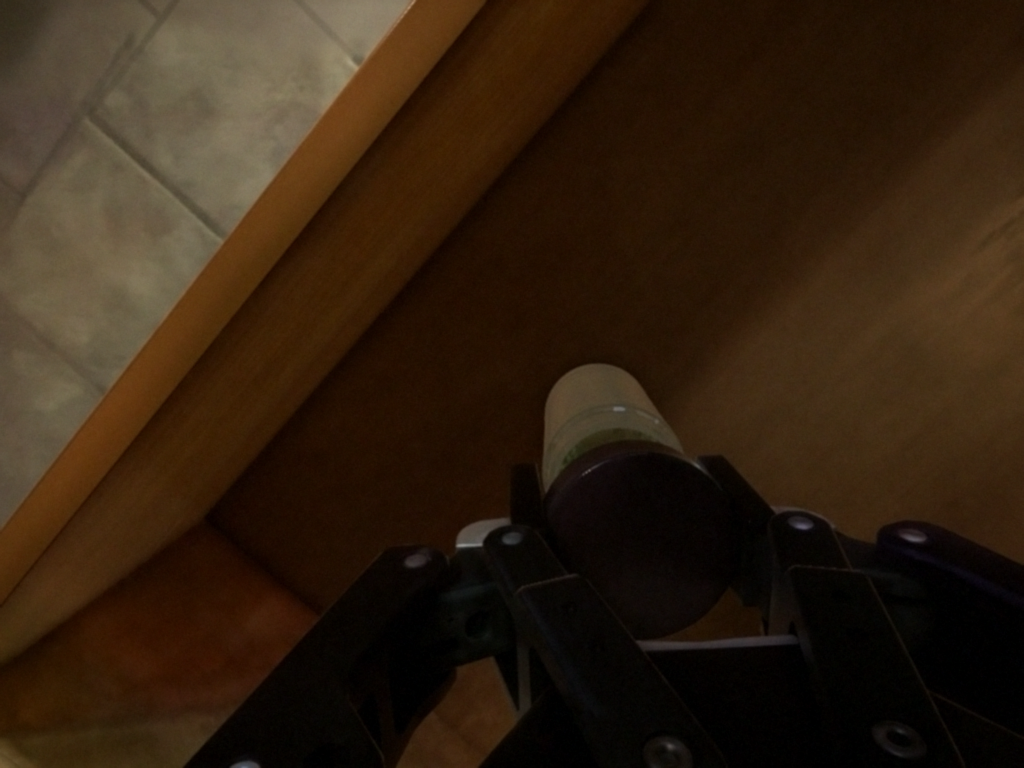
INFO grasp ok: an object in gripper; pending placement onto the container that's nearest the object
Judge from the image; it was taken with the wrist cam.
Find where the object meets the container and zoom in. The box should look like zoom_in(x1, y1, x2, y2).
zoom_in(430, 380, 800, 750)
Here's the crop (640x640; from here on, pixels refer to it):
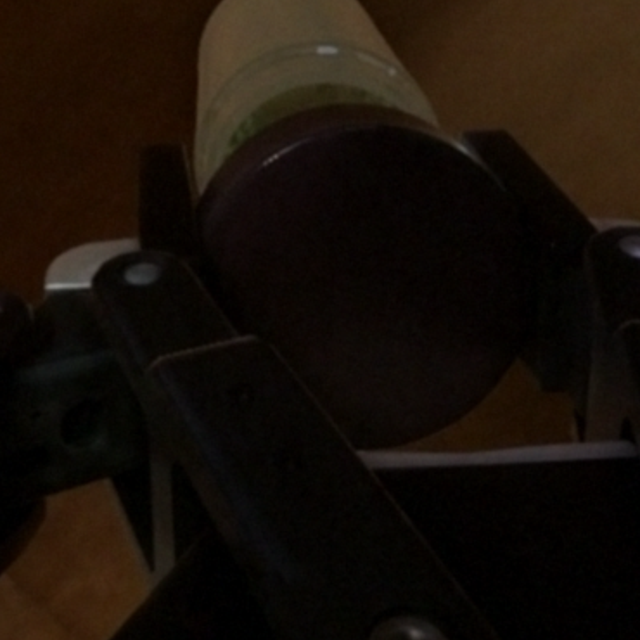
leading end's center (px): (345,258)
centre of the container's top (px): (325,188)
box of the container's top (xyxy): [202, 68, 450, 302]
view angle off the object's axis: 24°
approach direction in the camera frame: [0.07, -0.19, 0.98]
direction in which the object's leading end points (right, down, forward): [-0.02, -0.15, 0.99]
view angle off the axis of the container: 21°
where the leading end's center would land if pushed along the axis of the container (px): (329,199)
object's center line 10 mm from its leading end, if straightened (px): (354,290)

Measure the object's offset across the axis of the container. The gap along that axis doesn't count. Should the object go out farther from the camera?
No

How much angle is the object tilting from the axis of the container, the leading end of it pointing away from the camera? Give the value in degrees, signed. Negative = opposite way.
+1

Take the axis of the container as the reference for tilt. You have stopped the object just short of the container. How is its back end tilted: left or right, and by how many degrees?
Right, 5°

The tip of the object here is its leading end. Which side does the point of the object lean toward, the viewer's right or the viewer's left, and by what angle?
The viewer's left, 5°
